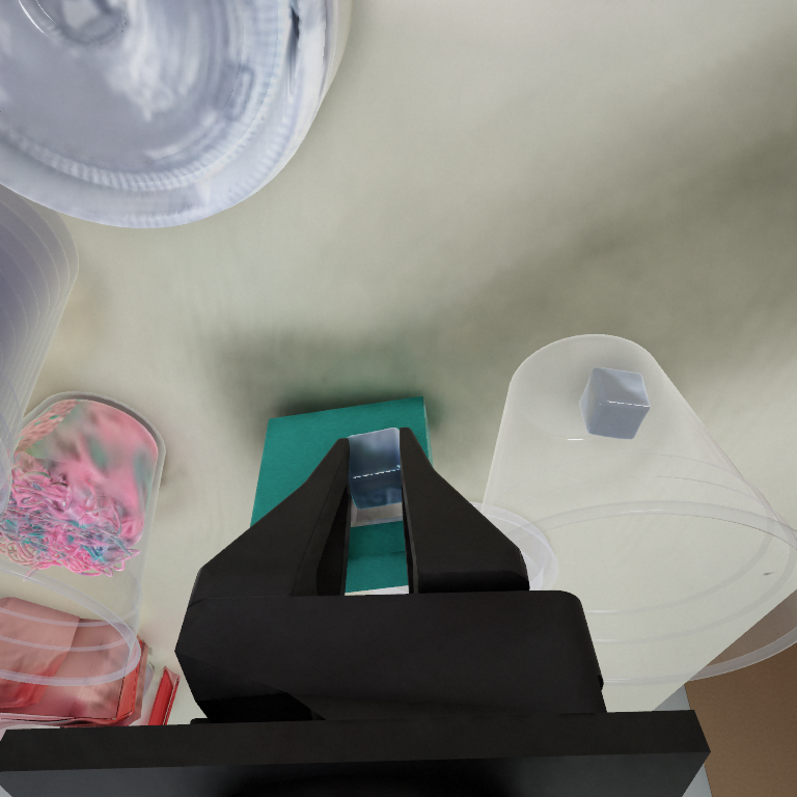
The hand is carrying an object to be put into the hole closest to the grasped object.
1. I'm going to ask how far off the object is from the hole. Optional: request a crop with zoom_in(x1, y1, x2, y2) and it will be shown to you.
zoom_in(310, 420, 460, 570)
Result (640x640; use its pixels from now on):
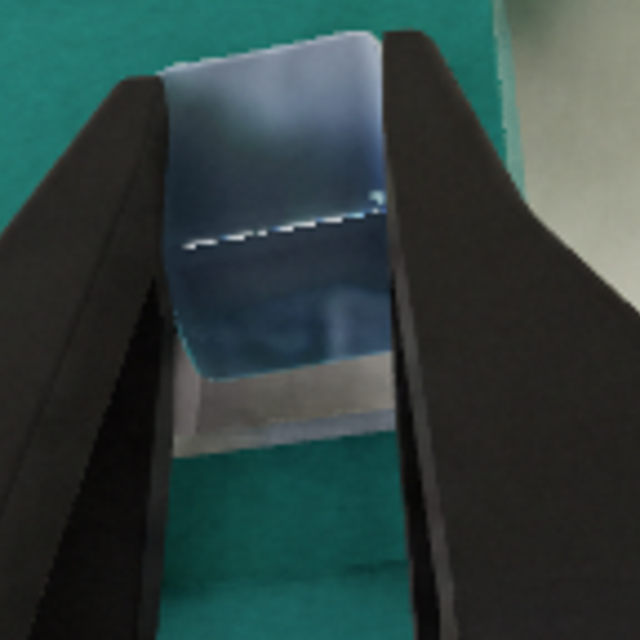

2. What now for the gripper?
Tilt the object's tail end 5 degrees to the far side, pivoting on its leading end. Turn it 3 degrees clockwise, as seen from its tail end. Move the object 2.1 mm left and 2.1 mm to the far side. Then push it straight in.

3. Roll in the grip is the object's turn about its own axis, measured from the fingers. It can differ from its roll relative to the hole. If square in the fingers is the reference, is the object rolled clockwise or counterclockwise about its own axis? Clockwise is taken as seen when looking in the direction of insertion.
Counterclockwise

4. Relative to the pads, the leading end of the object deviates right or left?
Right

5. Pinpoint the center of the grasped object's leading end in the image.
(312, 273)

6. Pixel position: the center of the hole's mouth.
(296, 311)

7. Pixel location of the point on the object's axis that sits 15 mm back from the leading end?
(274, 158)

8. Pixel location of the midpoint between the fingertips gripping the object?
(278, 121)

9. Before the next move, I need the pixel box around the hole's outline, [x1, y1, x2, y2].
[159, 191, 437, 439]

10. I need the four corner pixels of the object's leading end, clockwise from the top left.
(188, 200), (419, 158), (445, 352), (199, 395)

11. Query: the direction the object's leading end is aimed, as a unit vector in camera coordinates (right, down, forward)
[0.16, 0.65, 0.74]

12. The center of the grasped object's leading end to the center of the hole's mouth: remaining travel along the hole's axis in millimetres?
6.2 mm

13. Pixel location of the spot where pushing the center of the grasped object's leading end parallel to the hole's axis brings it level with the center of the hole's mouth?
(327, 323)
